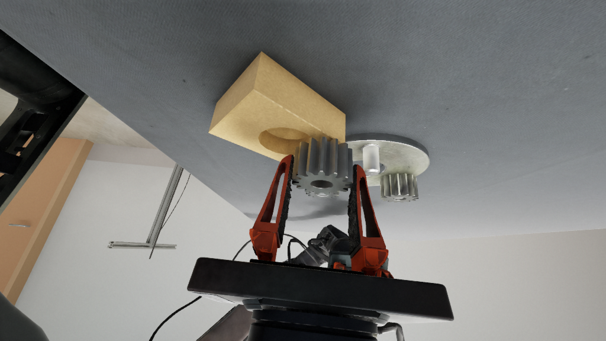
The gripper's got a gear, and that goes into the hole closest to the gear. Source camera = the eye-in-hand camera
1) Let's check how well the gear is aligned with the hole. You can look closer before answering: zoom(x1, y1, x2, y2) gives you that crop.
zoom(190, 0, 440, 250)
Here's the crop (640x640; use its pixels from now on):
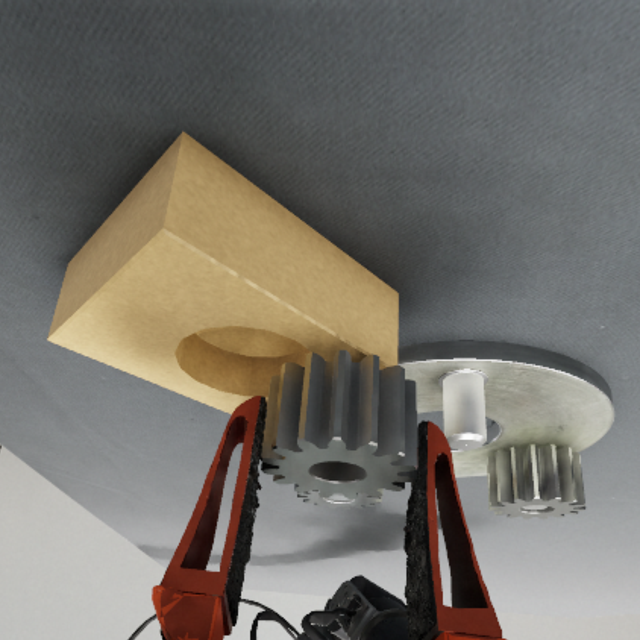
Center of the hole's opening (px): (247, 366)
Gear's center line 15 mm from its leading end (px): (339, 438)
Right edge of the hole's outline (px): (320, 372)
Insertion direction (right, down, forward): [0.08, -0.93, 0.36]
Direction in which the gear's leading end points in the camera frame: [0.09, -0.90, 0.43]
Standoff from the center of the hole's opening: 7 mm
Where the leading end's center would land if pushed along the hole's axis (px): (343, 369)
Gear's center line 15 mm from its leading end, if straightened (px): (340, 440)

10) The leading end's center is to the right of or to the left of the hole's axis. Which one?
Right

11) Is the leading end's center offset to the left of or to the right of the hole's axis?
Right

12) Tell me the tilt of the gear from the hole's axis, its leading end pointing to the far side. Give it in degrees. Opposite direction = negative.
4

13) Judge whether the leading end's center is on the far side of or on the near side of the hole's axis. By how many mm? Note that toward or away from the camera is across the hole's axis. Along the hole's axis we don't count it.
3 mm to the near side

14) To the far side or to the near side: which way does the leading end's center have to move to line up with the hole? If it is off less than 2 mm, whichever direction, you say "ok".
Far side
